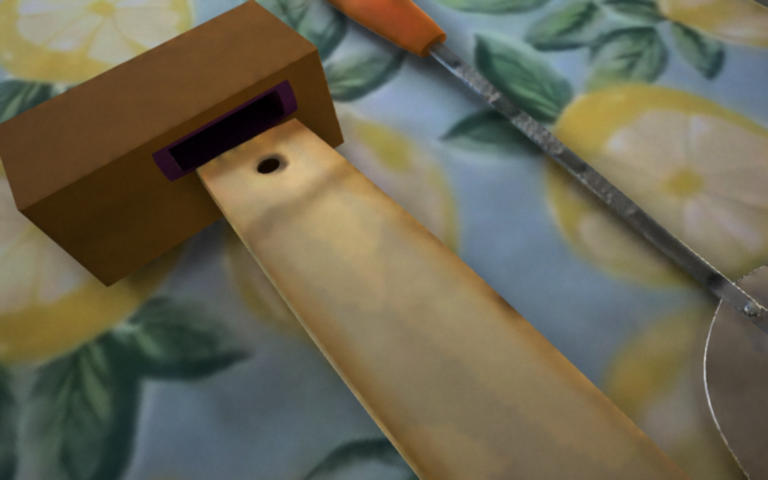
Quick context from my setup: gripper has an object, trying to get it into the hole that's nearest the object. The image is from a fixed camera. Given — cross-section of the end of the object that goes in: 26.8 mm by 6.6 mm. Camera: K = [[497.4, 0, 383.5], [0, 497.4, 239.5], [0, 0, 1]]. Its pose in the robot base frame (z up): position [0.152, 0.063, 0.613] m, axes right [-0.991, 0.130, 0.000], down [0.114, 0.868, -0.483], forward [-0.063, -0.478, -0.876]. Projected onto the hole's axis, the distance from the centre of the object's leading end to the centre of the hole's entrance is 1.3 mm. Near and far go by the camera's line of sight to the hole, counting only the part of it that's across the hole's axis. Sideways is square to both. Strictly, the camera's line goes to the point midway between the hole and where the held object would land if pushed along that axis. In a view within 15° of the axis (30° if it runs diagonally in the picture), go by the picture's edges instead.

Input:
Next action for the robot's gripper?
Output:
Tilt the object's back end 4.3° farther from the camera, pivoting on its leading end. Roll it 3.0° counterclockwise, as seen from its back end. Move the object 6.2 mm closer to the camera. Then guide it straight in.
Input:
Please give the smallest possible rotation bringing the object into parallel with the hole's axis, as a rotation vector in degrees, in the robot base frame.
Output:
[-4, -2, 0]
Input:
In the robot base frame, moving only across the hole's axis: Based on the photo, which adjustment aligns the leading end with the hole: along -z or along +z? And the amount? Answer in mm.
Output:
+z, 5.9 mm
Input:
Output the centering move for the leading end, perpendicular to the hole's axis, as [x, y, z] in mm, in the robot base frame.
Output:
[1.7, -0.4, 5.9]
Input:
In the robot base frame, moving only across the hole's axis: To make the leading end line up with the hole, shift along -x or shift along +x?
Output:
+x
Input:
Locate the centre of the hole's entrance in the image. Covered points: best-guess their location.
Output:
(230, 131)
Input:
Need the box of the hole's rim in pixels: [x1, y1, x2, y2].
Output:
[171, 91, 283, 170]
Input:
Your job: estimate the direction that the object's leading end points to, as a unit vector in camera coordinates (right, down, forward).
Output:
[-0.58, -0.54, 0.61]
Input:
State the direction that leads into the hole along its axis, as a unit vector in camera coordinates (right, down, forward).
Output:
[-0.59, -0.59, 0.55]
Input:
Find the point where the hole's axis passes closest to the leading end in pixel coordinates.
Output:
(232, 134)
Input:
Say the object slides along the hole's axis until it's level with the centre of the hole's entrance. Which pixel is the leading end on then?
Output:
(244, 148)
